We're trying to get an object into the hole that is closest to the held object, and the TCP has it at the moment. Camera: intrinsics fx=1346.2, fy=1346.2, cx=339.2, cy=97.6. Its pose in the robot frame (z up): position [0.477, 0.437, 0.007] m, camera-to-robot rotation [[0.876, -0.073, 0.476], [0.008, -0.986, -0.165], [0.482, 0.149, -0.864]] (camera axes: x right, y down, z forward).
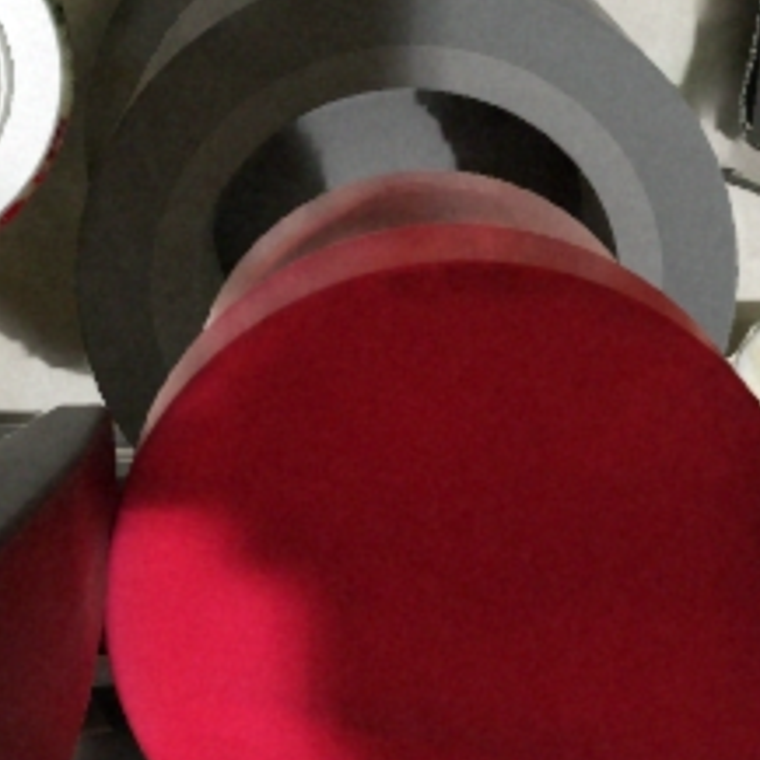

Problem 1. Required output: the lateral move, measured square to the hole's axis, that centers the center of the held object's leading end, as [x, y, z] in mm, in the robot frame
[-0.6, 0.1, -0.3]
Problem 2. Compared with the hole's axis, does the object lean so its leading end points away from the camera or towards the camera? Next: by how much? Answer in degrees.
6° away
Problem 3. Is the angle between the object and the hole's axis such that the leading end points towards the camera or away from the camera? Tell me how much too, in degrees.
6° away
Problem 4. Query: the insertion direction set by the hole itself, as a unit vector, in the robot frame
[0.47, 0.11, -0.87]
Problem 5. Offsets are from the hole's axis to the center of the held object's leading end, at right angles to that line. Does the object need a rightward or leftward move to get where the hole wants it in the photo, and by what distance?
Leftward, 1 mm
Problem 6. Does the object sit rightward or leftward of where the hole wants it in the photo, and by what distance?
Rightward, 1 mm
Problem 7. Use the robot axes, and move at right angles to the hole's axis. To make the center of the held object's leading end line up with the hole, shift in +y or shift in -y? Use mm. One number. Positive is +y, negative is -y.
0
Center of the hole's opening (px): [406, 293]
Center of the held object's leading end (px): [425, 390]
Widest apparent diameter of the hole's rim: 426 px
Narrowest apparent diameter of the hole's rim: 390 px
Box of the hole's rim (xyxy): [193, 88, 618, 482]
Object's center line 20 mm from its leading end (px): [439, 473]
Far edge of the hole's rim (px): [432, 480]
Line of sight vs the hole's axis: 24°
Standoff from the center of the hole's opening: 25 mm
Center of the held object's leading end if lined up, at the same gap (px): [419, 389]
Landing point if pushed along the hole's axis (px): [412, 294]
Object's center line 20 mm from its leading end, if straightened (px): [440, 494]
